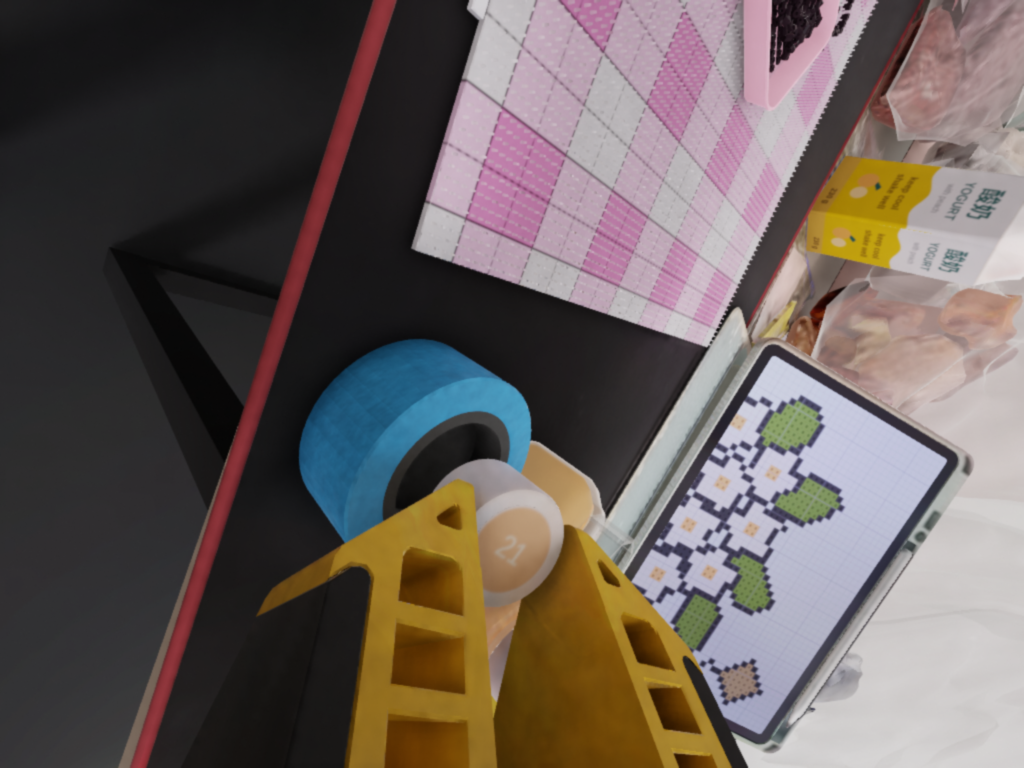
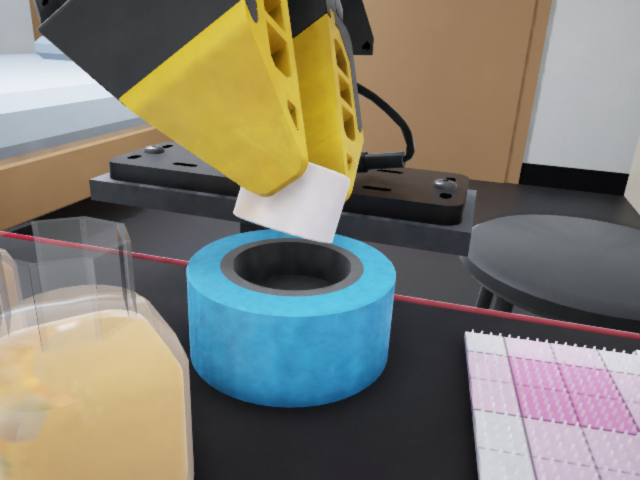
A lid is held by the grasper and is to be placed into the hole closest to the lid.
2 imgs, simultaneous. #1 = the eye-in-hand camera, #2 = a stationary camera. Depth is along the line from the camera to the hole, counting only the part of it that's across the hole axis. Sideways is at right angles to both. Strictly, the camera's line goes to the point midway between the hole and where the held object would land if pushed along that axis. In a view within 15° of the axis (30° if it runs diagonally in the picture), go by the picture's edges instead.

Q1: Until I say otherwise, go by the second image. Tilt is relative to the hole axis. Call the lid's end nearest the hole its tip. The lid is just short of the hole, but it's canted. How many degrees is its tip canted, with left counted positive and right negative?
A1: +15°

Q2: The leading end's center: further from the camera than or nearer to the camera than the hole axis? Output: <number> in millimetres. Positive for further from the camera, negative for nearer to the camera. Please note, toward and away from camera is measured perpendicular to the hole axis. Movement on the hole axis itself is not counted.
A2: -0.5

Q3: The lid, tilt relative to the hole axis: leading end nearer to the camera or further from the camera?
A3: nearer
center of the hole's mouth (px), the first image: (452, 479)
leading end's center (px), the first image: (477, 511)
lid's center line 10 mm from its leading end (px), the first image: (494, 530)
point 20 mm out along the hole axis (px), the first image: (502, 526)
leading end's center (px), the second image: (282, 228)
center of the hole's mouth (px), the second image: (292, 263)
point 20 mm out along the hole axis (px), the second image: (294, 196)
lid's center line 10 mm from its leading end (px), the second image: (293, 194)
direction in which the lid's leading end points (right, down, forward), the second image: [-0.29, 0.96, 0.06]
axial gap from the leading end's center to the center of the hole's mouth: 10.6 mm
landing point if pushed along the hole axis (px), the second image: (281, 264)
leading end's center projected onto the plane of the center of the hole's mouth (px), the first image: (452, 488)
